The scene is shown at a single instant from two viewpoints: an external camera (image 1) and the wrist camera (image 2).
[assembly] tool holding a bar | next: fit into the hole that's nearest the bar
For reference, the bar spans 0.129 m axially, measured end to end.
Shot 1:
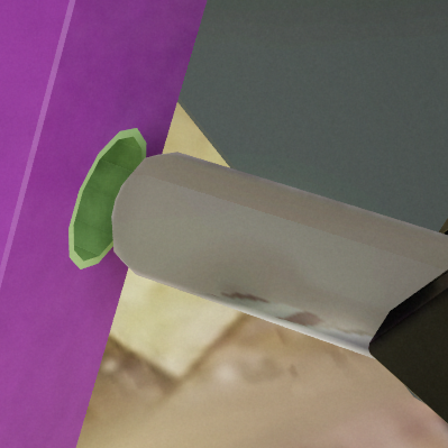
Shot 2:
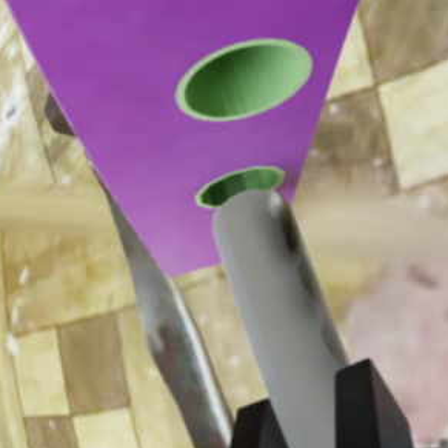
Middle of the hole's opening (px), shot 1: (108, 199)
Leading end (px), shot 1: (122, 201)
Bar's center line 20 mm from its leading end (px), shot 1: (239, 241)
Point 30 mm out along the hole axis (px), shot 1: (281, 269)
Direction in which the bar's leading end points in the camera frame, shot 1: [-0.83, -0.34, 0.45]
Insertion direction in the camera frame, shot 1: [-0.81, -0.38, 0.44]
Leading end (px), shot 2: (244, 196)
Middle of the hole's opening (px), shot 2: (240, 188)
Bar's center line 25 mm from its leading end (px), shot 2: (276, 293)
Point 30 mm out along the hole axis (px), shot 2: (277, 305)
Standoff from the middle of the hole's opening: 2 mm
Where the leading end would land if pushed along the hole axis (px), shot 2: (241, 187)
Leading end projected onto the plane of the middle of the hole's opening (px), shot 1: (110, 196)

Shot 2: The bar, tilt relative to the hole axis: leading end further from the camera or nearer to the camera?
Further

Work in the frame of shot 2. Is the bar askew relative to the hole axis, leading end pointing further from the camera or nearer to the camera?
Further

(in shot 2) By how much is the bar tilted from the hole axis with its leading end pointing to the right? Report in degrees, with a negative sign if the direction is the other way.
-0.8

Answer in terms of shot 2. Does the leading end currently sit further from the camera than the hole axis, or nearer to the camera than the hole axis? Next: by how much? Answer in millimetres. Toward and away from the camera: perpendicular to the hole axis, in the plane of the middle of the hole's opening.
0 mm
